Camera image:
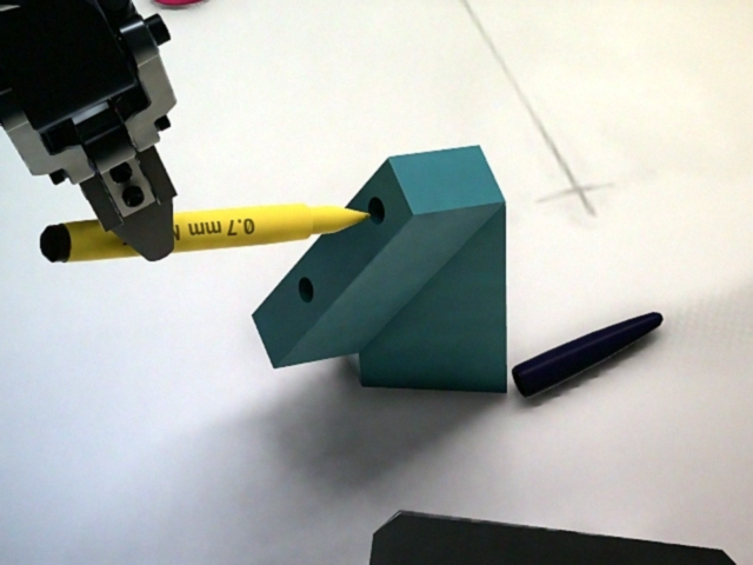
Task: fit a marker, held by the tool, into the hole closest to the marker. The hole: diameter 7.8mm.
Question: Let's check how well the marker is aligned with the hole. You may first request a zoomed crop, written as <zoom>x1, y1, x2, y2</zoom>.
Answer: <zoom>270, 120, 430, 280</zoom>
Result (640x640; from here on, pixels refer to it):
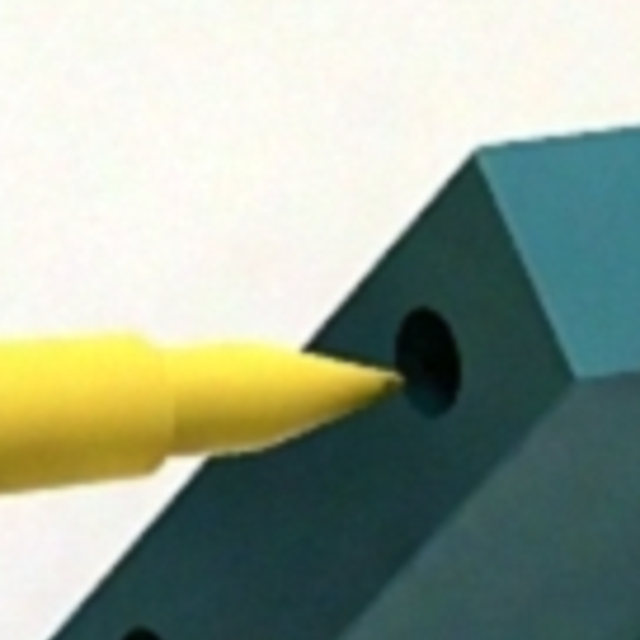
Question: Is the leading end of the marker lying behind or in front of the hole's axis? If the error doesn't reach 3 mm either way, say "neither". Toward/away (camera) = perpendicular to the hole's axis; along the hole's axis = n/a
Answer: neither
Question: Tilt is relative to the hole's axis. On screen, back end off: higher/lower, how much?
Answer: Higher, 2.7°
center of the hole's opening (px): (427, 362)
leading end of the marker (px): (403, 382)
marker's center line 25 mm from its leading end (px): (98, 409)
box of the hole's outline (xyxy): [395, 307, 461, 417]
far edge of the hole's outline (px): (396, 367)
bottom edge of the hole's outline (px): (436, 418)
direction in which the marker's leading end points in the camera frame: [0.83, -0.09, 0.55]
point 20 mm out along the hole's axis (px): (191, 397)
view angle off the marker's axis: 56.4 degrees
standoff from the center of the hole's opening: 1 mm
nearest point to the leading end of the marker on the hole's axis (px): (410, 365)
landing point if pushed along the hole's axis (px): (420, 379)
